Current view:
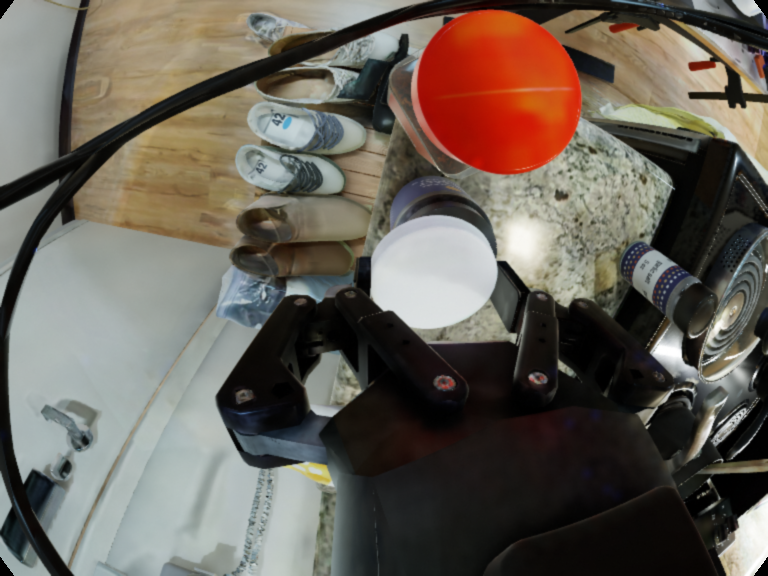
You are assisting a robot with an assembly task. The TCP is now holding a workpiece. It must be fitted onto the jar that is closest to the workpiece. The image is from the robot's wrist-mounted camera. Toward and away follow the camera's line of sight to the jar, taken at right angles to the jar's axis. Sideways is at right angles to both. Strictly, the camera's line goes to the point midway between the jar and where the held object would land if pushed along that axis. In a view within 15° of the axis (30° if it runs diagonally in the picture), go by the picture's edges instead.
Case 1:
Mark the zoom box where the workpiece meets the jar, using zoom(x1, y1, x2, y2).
zoom(290, 140, 520, 370)
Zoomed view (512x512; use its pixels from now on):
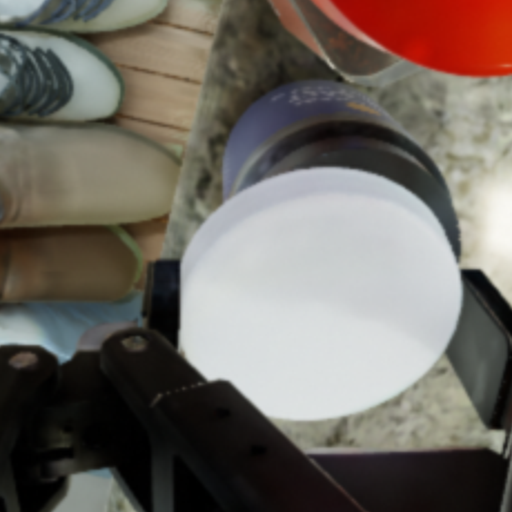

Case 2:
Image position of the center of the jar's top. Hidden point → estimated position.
x=353, y=260

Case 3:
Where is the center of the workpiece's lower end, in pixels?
x=316, y=291

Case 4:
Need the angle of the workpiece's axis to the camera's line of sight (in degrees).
39

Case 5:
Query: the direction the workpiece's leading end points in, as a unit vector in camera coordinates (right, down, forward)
[-0.01, -0.66, 0.75]

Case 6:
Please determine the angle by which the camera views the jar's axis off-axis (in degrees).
26

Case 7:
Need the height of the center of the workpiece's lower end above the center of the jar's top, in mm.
14

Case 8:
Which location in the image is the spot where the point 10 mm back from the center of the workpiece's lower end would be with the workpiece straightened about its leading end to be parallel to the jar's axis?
x=322, y=311

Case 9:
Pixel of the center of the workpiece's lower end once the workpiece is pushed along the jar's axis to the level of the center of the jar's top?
x=308, y=266

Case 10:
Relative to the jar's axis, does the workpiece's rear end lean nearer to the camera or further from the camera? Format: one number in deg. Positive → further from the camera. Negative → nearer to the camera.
11

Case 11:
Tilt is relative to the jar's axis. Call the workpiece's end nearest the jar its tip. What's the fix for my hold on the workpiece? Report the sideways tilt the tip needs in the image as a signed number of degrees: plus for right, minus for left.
-5°

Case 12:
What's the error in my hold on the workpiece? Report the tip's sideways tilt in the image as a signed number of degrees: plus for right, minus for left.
5°
